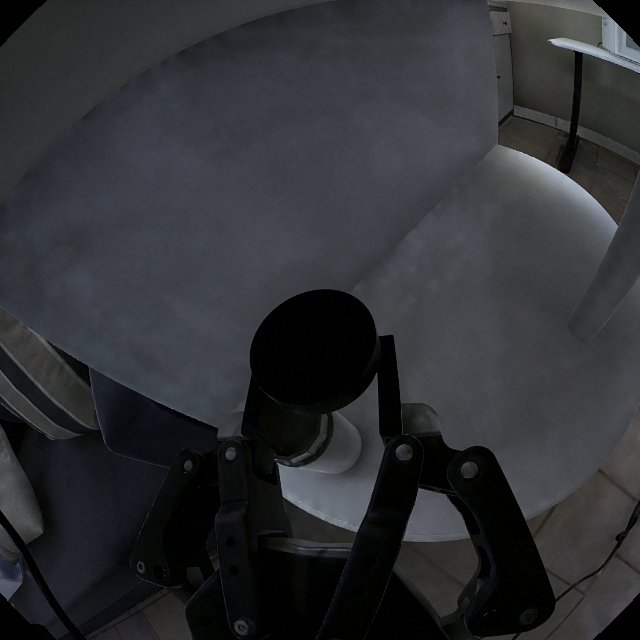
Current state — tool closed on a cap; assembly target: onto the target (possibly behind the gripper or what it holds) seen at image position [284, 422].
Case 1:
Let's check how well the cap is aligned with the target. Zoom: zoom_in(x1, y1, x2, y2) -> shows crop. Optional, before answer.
zoom_in(170, 170, 510, 510)
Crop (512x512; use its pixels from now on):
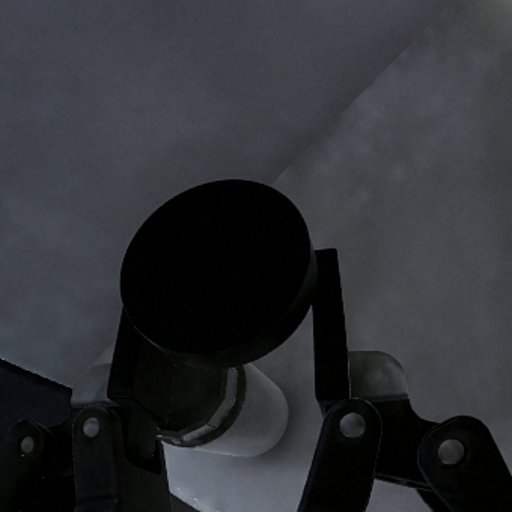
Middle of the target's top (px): (172, 379)
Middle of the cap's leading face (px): (224, 280)
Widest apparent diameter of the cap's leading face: 186 px
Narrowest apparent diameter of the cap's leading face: 153 px
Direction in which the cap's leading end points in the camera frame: [0.31, 0.59, 0.75]
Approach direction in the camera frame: [0.32, 0.52, 0.79]
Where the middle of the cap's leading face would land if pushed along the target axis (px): (263, 330)
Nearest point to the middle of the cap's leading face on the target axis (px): (108, 345)

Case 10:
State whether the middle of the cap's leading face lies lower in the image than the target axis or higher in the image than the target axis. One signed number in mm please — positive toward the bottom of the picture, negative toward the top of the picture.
-14

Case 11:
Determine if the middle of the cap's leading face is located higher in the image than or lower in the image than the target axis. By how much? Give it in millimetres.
14 mm higher

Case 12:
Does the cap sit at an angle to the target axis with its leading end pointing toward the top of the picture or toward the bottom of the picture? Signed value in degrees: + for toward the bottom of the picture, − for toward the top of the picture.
+5

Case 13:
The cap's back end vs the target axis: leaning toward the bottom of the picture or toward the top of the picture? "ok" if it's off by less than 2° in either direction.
Up
